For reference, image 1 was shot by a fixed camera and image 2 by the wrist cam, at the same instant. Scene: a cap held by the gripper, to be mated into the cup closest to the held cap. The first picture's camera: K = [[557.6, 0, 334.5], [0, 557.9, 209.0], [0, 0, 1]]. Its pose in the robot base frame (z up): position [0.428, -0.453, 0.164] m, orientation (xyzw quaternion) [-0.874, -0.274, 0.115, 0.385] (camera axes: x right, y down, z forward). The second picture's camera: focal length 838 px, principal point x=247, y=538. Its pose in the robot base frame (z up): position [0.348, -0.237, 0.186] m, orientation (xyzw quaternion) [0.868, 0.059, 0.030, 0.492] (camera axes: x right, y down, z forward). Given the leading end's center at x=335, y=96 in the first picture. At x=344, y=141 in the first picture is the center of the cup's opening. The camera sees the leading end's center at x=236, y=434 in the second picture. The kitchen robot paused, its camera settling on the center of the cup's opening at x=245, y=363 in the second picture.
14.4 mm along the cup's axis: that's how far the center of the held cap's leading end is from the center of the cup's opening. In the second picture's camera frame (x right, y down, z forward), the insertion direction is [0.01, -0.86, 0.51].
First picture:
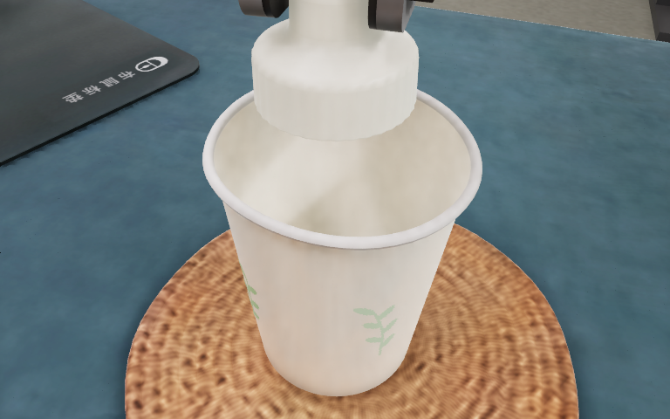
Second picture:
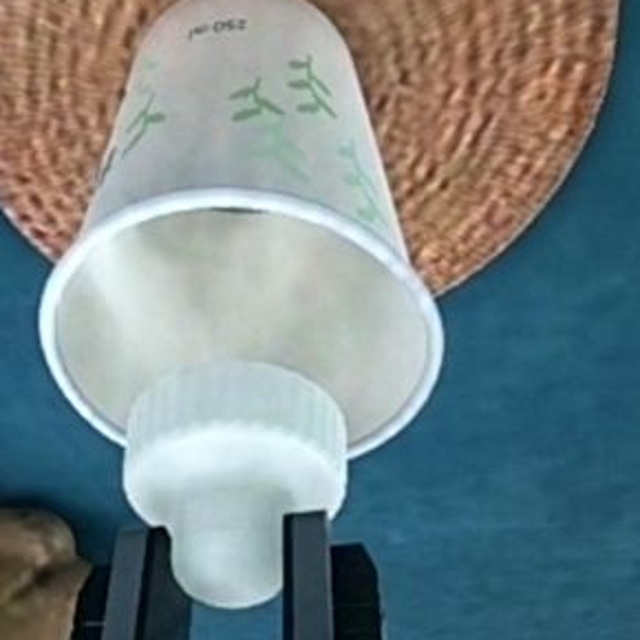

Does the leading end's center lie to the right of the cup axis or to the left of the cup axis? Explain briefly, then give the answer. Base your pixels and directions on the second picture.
Leading end at x=236, y=434, cup at x=245, y=363
Gap along the axis ≈ 14.4 mm
Pushed straight in, it lands at x=237, y=373
Its miss has a component of 7.7 px left
Scale that way ≈ 5.37 px/mm
Offset = 7.7 / 5.37 = 1.4 mm
=> Left
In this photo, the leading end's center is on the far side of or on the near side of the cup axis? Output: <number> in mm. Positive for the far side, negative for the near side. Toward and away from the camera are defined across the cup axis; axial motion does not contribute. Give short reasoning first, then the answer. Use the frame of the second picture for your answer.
The second picture: leading end at x=236, y=434, cup at x=245, y=363
The first picture: leading end at x=335, y=96, cup at x=344, y=141
Let g be the gap along the axis, d the offset away from the second picture's camera, and s the offset to the right in the second picture
s ≈ -1.4 mm
In the second picture it looks 12.5 mm out along the axis: 0.73 g + 0.68 d = 12.5
In the first picture it looks 10.6 mm out along the axis: 0.81 g - 0.52 d - 0.26 s = 10.6
Solving: g = 14.5 mm, d = 2.9 mm
=> +2.9
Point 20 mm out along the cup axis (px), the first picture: x=346, y=71
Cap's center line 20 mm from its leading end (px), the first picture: x=334, y=15
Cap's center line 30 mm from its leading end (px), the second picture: x=230, y=582
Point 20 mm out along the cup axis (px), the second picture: x=244, y=450
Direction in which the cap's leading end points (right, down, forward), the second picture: [0.03, -0.85, 0.52]
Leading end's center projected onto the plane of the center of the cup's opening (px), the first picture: x=334, y=145
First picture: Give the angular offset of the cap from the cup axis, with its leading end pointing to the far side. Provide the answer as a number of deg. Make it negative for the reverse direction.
-1
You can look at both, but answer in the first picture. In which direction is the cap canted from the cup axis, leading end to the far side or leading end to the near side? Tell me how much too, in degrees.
Near side, 1 deg
